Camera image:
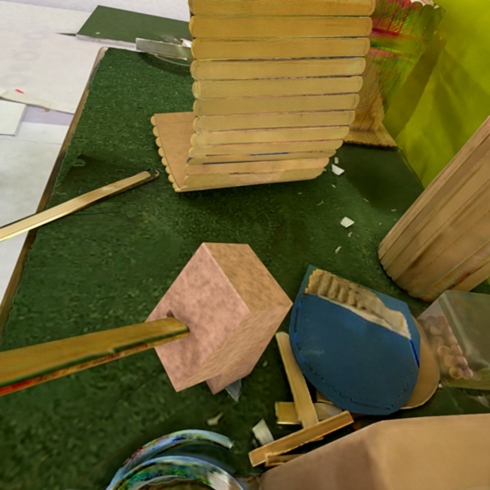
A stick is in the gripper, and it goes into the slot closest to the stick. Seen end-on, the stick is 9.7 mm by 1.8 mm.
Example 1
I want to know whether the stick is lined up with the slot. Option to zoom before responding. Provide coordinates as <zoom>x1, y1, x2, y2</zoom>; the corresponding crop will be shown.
<zoom>50, 220, 260, 430</zoom>
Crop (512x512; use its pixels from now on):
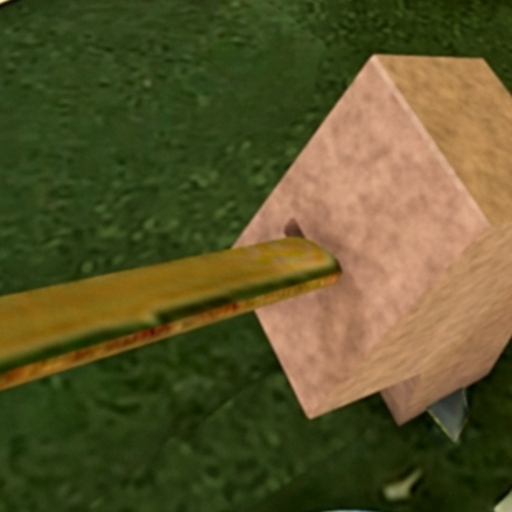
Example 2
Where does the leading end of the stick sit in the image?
[327, 255]
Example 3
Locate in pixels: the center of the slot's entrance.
[304, 253]
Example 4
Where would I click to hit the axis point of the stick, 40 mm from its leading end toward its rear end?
[78, 320]
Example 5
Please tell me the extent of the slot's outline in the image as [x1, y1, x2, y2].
[284, 218, 326, 289]
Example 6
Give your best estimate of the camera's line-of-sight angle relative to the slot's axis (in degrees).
51 degrees
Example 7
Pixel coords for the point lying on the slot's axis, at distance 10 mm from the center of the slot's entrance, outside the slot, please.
[247, 265]
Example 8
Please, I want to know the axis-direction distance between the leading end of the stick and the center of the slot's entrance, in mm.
2.7 mm
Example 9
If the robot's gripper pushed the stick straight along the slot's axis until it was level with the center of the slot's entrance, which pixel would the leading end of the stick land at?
[342, 252]
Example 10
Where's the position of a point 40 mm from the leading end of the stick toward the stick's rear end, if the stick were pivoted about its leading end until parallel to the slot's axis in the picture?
[23, 322]
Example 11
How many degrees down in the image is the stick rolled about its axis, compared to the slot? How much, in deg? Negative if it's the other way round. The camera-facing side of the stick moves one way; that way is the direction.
-19
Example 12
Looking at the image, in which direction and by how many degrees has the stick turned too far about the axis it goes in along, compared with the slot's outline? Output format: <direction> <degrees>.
counterclockwise 19
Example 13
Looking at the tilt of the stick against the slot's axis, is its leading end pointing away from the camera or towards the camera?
Away
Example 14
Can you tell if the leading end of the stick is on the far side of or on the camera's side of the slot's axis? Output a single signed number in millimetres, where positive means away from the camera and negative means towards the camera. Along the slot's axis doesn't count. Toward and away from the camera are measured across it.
-8.1
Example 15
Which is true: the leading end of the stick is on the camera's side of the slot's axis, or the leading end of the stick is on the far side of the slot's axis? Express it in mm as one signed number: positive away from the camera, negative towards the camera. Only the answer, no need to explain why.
-8.1
